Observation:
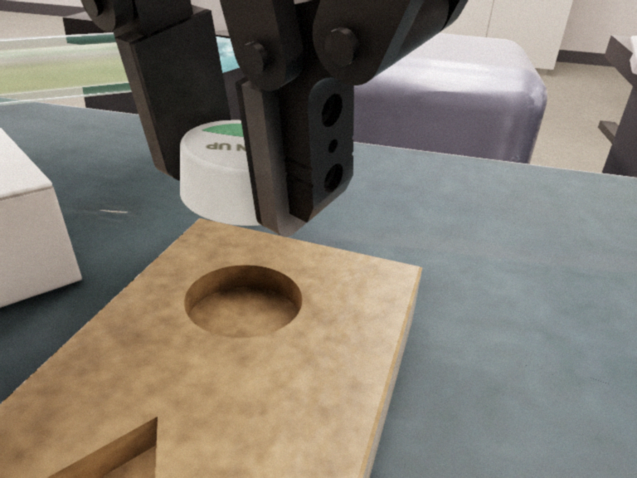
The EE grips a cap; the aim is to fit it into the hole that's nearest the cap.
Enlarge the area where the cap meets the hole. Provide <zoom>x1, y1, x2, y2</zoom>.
<zoom>60, 120, 350, 410</zoom>
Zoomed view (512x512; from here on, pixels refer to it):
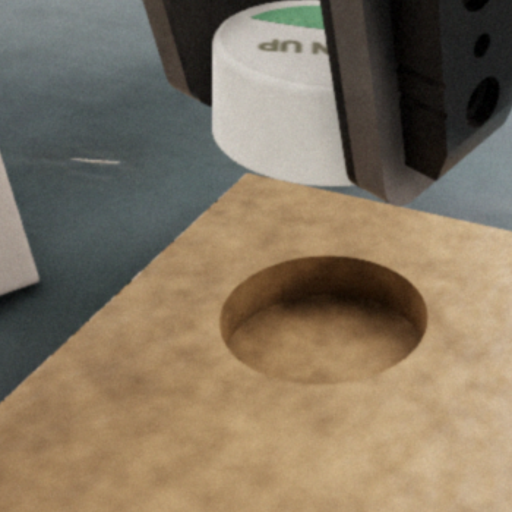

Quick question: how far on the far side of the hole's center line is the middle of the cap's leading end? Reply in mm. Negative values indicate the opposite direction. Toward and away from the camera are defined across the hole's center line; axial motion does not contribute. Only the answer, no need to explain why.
0.6

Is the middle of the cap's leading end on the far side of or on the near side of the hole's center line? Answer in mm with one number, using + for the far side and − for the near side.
0.6

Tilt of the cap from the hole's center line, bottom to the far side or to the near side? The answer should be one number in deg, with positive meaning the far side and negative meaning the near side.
2

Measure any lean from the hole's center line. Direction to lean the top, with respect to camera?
Away from the camera.
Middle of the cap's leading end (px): [323, 129]
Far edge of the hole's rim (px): [324, 255]
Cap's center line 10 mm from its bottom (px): [326, 65]
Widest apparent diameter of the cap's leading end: 218 px
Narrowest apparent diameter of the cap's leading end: 105 px
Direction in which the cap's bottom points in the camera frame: [-0.12, 0.83, 0.54]
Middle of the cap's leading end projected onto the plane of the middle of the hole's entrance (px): [326, 312]
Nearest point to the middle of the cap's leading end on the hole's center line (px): [321, 131]
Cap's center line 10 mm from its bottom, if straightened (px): [322, 64]
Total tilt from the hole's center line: 4°
